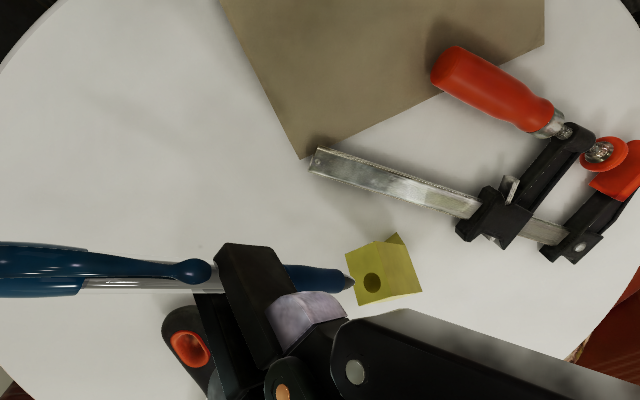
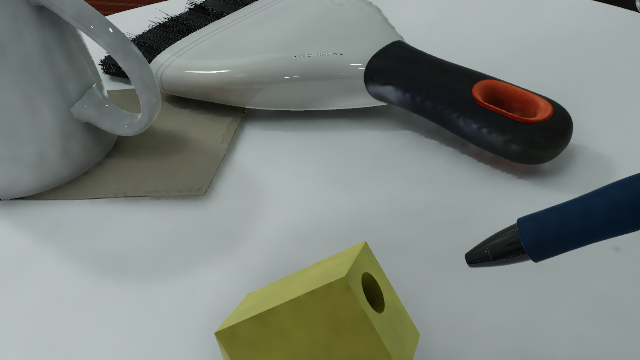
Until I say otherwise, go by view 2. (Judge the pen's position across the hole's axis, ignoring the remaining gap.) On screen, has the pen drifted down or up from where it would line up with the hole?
Down

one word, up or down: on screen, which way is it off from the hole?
down

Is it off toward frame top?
No

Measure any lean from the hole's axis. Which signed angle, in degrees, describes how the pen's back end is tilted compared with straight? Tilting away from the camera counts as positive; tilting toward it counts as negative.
-2.8°

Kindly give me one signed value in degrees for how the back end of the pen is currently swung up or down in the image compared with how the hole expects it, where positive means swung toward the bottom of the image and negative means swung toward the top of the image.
+3.1°

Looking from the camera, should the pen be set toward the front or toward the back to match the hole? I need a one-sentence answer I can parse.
It should be set toward the back.
